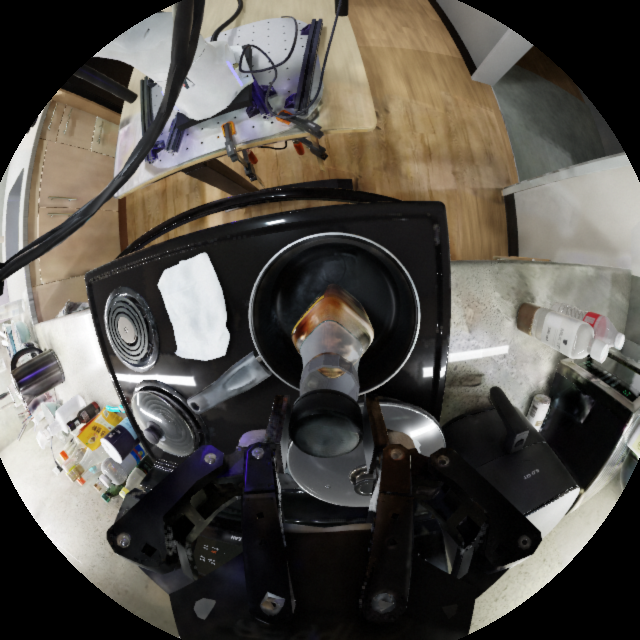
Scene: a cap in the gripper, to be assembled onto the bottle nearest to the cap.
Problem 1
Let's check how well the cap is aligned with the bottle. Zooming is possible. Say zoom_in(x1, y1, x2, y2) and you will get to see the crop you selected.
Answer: zoom_in(260, 310, 390, 440)
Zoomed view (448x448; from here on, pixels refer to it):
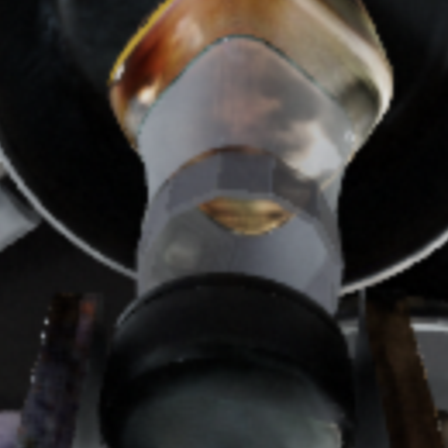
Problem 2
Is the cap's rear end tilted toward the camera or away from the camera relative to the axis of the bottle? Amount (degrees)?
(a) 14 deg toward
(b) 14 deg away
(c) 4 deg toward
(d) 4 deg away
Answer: d
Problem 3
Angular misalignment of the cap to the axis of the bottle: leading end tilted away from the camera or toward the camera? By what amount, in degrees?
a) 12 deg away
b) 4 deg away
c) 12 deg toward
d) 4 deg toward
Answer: d
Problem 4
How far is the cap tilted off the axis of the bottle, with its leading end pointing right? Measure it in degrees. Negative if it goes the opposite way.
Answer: -2
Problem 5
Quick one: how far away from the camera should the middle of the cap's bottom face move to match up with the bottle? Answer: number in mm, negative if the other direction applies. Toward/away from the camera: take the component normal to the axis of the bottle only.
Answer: -12
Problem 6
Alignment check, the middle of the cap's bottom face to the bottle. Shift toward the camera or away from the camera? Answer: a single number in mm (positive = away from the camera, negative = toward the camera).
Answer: -12
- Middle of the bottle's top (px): [238, 281]
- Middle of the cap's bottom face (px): [231, 357]
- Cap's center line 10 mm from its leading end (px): [230, 399]
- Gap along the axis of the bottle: 5 mm
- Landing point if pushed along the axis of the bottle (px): [233, 341]
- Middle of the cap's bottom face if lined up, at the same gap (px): [236, 297]
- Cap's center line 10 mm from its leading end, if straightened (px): [228, 395]
